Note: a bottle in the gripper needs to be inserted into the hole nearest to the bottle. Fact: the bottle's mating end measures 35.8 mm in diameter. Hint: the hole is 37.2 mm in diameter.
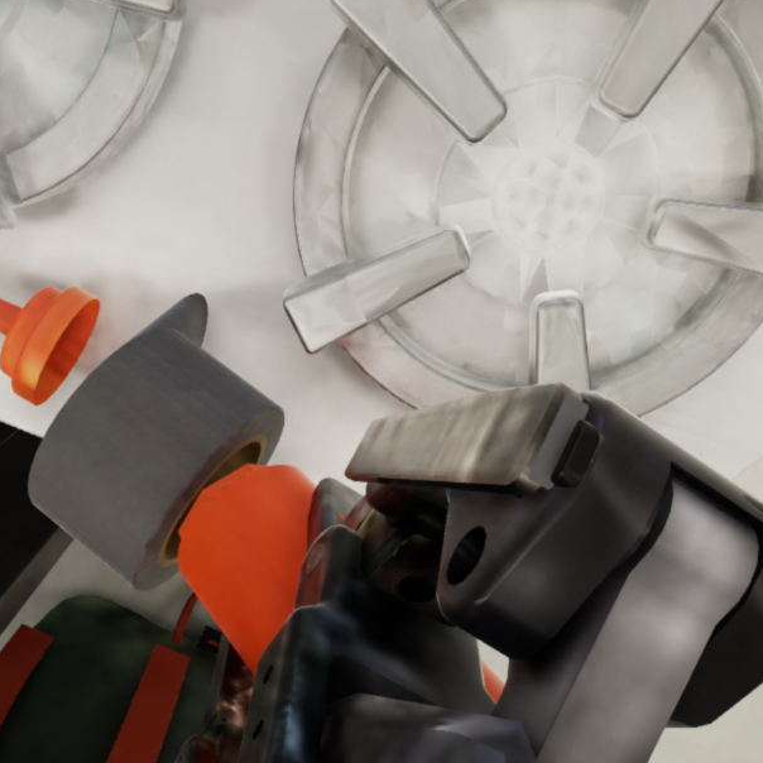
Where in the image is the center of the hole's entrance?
(214, 501)
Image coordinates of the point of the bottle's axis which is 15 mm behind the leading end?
(271, 558)
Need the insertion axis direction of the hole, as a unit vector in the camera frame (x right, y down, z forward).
[-0.78, -0.60, 0.17]
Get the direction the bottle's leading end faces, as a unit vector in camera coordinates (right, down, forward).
[-0.56, -0.60, 0.57]
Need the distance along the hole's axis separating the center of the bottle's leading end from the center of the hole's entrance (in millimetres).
10.4
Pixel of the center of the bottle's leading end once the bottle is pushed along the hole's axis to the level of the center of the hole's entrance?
(201, 486)
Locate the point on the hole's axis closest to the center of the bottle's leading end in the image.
(246, 526)
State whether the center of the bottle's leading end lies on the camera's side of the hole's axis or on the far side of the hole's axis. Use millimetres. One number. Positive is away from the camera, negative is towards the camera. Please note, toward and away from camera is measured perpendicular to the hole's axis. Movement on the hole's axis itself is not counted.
-19.5
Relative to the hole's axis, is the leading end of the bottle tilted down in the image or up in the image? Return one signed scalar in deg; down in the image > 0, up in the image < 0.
-10.7
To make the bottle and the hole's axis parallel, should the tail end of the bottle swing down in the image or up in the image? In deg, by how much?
10.7° up
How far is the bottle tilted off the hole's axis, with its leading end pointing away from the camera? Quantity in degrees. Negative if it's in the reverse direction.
24.4
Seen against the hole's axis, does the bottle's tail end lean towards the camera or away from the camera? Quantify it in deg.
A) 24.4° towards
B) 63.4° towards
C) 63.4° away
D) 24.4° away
A
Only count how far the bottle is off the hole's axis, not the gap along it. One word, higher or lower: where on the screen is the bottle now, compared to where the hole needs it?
higher
